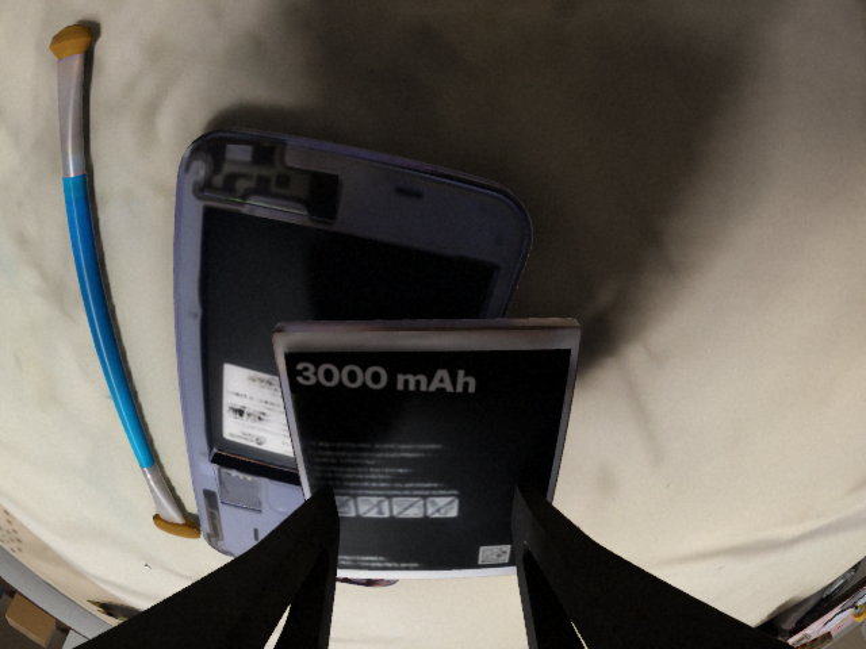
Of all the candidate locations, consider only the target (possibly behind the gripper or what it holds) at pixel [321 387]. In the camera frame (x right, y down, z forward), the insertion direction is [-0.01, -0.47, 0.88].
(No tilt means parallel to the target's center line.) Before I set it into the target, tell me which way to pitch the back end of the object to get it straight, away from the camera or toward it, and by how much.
Away from the camera by 6°

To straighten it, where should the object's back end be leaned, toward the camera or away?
It should be leaned away from the camera.

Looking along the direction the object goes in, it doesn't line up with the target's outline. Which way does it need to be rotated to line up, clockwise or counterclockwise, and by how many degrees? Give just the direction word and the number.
clockwise 15

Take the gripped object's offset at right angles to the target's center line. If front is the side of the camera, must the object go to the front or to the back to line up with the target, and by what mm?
To the front, 11.6 mm.

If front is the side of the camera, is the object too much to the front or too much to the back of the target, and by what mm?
Too much to the back, 11.6 mm.

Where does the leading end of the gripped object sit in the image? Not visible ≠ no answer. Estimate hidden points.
(428, 470)

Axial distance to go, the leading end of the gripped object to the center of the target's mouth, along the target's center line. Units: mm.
11.9 mm

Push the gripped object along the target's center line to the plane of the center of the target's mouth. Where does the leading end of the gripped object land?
(428, 438)
